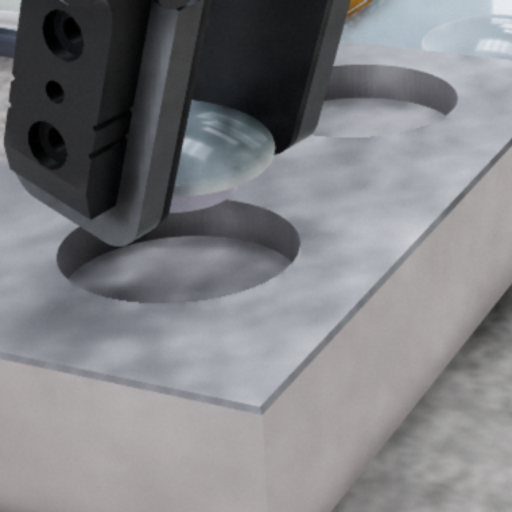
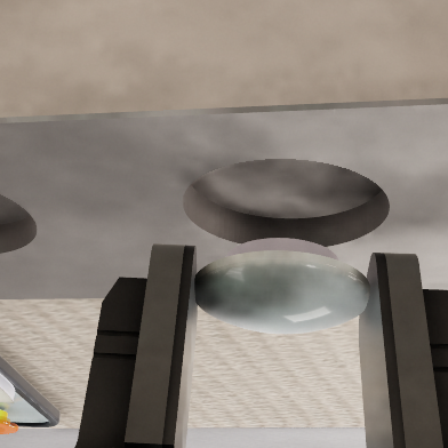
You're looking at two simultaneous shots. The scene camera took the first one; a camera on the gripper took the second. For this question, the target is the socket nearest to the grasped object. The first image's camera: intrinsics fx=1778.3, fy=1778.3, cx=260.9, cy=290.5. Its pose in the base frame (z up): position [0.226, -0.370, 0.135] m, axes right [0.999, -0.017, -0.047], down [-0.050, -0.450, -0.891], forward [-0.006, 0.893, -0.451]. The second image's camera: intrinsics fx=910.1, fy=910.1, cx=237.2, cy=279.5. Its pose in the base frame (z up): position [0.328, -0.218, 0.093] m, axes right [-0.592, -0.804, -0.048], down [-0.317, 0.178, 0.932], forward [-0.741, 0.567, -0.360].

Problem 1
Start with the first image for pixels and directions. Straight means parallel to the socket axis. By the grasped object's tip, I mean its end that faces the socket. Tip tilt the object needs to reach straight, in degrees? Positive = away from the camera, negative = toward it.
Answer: -1.9°
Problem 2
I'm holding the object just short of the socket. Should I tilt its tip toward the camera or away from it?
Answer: Toward the camera.
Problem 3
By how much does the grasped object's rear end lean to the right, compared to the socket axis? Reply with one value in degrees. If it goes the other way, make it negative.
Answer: 2.5
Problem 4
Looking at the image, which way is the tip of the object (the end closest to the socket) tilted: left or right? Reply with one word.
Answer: left
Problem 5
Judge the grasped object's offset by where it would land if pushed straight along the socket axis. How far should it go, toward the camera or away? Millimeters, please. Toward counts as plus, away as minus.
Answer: +1 mm
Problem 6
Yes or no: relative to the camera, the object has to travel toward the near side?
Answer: Yes
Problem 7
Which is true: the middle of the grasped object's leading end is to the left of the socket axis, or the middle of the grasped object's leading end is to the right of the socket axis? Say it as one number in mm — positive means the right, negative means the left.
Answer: 0
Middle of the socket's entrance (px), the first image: (178, 247)
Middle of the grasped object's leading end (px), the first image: (170, 183)
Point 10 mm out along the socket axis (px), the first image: (173, 183)
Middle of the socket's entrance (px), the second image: (285, 208)
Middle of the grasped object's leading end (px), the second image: (281, 263)
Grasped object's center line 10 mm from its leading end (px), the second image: (280, 319)
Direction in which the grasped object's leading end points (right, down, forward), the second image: [0.05, -0.91, 0.41]
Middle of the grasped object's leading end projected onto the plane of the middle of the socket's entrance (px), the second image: (283, 210)
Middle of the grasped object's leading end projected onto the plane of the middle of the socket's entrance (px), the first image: (175, 245)
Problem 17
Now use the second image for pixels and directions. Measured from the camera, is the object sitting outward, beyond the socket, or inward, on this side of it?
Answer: Outward
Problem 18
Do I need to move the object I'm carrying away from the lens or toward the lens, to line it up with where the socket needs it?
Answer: I need to move it toward the lens.
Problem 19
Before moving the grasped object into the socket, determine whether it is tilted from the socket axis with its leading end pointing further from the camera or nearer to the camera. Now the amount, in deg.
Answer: Further, 3.1 degrees
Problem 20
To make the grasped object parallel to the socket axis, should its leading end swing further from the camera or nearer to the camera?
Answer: Nearer
